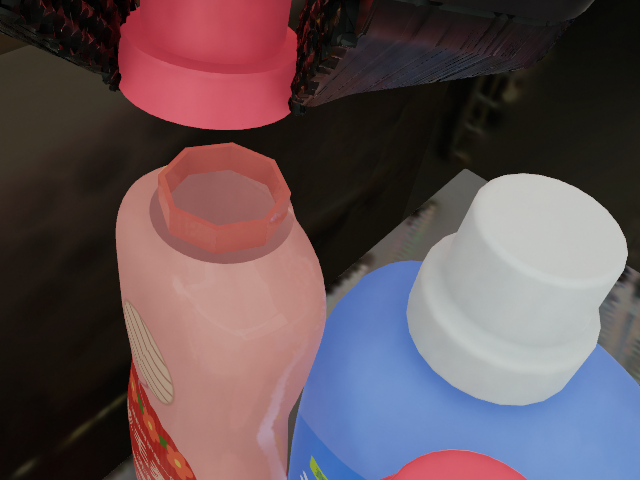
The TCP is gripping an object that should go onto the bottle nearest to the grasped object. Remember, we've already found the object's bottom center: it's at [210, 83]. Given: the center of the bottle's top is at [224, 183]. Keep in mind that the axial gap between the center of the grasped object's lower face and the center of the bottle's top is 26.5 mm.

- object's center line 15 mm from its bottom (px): [215, 11]
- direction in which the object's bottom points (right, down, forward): [-0.17, 0.77, 0.62]
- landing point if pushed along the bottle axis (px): [205, 180]
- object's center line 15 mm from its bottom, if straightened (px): [213, 15]
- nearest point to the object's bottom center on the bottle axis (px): [232, 87]

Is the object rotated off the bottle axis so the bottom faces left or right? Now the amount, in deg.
left, 1°

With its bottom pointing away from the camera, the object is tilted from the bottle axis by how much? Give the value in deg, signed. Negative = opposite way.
-7

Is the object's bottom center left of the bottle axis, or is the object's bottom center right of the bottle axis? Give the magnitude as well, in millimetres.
left, 4.5 mm
